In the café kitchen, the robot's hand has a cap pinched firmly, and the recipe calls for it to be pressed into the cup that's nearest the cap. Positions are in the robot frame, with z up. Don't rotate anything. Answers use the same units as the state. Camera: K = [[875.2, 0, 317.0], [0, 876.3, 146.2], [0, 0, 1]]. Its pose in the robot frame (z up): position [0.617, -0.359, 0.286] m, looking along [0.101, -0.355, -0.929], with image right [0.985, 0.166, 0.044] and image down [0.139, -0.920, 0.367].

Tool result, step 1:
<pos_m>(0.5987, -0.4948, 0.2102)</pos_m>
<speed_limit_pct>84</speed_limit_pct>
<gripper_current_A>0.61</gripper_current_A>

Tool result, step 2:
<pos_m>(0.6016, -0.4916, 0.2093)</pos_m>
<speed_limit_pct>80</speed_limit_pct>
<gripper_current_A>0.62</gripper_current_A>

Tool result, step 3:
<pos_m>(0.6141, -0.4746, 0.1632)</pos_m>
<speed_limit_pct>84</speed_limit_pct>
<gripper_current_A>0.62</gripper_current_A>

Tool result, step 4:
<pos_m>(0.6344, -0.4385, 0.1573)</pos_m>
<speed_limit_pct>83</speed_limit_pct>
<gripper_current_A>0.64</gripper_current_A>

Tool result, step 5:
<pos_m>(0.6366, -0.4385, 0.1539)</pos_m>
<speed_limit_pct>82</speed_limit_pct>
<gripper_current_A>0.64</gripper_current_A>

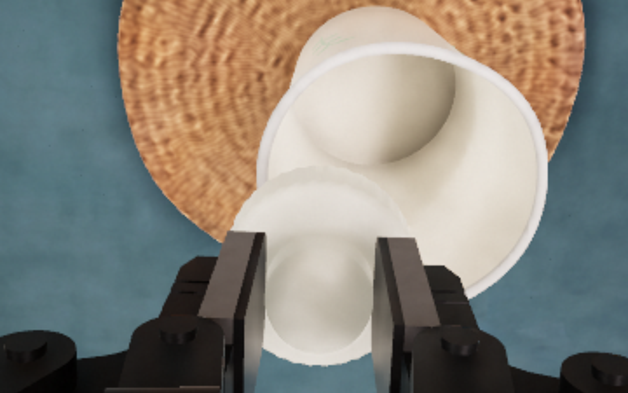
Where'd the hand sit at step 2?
(0.6016, -0.4916, 0.2093)
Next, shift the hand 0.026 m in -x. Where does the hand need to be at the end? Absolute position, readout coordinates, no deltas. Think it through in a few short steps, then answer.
Now at (0.6366, -0.4385, 0.1539)
Move by (-0.0260, 0.0000, 0.0000)
x: 0.6366 - 0.0260 = 0.6106
y: -0.4385 + 0.0000 = -0.4385
z: 0.1539 + 0.0000 = 0.1539
=> (0.6106, -0.4385, 0.1539)
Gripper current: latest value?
0.64 A
